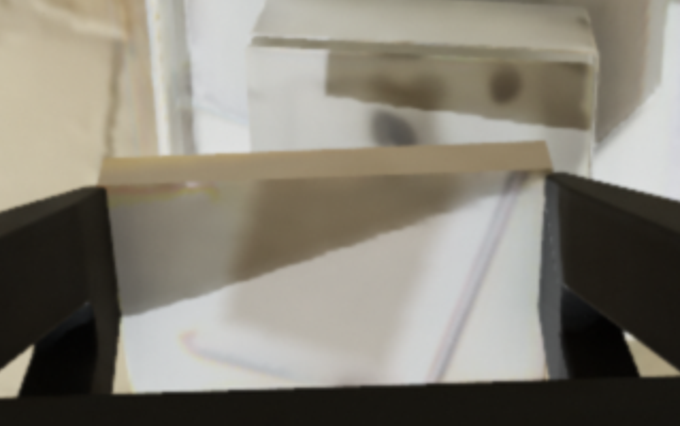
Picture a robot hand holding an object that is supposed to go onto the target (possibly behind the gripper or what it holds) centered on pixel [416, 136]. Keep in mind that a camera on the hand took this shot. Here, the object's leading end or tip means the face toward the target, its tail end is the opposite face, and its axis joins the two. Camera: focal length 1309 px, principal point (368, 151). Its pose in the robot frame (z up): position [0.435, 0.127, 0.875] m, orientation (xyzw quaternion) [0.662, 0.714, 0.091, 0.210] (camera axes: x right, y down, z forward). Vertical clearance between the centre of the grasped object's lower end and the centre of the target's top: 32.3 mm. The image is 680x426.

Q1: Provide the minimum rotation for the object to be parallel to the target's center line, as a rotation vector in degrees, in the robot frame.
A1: [12, -7, 0]

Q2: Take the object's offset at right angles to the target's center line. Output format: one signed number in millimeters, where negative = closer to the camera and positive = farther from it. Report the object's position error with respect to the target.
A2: 1.8

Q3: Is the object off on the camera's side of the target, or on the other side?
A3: the other side

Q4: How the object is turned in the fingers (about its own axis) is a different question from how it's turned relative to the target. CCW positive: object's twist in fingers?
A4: +2.2°

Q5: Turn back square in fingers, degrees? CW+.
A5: +2.2°

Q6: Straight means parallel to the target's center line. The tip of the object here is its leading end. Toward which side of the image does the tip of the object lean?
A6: Left

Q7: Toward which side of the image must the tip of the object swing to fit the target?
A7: Right

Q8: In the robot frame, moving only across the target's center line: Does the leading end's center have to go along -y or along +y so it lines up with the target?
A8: +y

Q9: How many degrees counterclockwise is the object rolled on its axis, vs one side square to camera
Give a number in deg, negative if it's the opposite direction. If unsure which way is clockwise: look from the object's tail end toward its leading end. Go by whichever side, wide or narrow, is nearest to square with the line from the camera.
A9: 3.1

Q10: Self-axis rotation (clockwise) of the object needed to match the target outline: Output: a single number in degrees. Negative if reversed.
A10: 1.2

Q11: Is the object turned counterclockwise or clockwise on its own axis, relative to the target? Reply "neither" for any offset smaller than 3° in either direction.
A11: neither
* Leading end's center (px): (333, 252)
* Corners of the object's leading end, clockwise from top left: (103, 158), (545, 133), (540, 338), (141, 360)
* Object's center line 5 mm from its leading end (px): (333, 280)
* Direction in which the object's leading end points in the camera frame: [-0.03, -0.53, 0.85]
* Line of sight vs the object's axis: 36.4°
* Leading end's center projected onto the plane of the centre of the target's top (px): (383, 136)
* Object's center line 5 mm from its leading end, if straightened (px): (323, 275)
